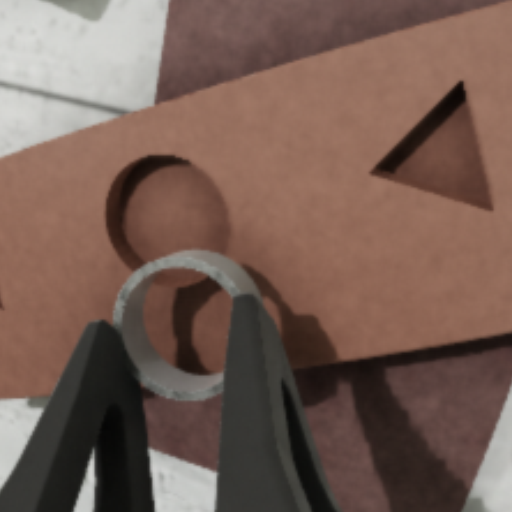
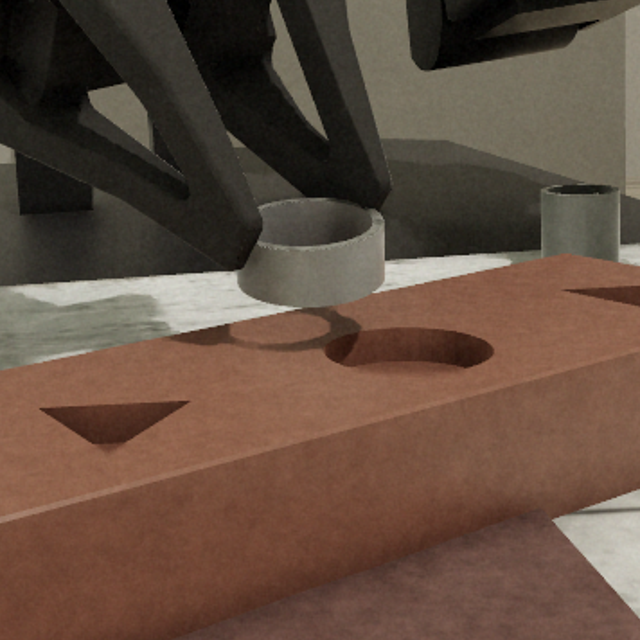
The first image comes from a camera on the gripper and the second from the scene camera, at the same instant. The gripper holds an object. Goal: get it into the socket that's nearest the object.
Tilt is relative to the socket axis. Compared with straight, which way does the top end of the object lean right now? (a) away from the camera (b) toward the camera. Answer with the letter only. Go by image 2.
b

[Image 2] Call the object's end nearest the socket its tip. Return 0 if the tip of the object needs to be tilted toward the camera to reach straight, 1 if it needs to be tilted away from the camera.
0

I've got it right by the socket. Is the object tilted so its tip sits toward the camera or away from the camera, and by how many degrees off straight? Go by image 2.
Tip away from the camera, 10°

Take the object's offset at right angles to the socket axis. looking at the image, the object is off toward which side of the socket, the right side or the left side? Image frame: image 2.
the left side

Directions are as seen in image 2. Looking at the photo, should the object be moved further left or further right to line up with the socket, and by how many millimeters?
Further right, 16.8 mm

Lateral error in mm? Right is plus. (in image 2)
-16.8 mm

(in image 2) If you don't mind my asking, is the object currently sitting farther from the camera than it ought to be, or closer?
farther

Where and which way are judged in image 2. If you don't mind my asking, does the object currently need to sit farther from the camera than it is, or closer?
closer

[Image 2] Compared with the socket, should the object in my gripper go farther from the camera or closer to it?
It should go closer to the camera.
